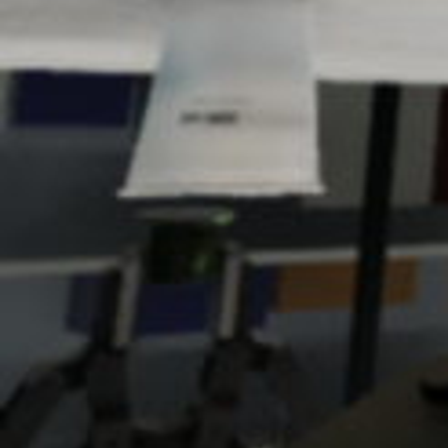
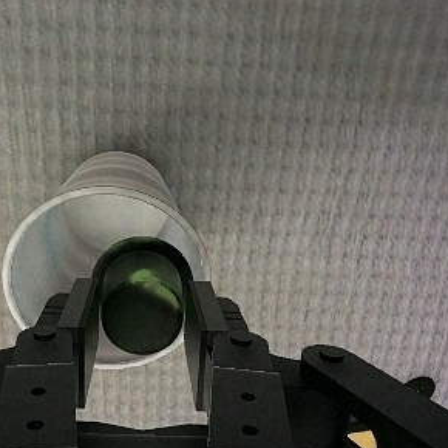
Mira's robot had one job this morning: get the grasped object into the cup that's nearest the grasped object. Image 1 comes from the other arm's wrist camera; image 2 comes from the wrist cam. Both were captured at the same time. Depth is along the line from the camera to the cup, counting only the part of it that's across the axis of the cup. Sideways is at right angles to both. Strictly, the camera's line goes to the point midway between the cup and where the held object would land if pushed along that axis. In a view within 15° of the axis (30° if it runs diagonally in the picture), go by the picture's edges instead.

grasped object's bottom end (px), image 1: (186,213)
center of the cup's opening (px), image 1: (225,192)
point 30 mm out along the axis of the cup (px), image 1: (216,264)
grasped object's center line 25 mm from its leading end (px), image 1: (178,272)
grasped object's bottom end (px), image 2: (142,285)
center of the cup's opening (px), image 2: (106,286)
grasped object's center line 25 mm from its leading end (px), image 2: (142,314)
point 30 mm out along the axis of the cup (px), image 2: (101,335)
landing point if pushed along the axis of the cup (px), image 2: (142,273)
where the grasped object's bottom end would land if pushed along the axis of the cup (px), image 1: (188,193)

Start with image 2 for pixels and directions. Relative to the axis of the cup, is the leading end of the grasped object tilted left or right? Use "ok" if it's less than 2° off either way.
ok

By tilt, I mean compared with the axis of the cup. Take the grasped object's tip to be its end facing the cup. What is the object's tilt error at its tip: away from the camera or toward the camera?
The tip is off by 9.6° away from the camera.

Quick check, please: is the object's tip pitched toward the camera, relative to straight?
No

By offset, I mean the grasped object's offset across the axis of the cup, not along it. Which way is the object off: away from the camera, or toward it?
toward

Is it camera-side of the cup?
Yes.

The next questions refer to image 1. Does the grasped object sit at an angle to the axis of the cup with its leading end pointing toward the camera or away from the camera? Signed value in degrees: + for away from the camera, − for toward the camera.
-9.6

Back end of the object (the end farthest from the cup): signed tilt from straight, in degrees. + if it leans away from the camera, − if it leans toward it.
9.6°
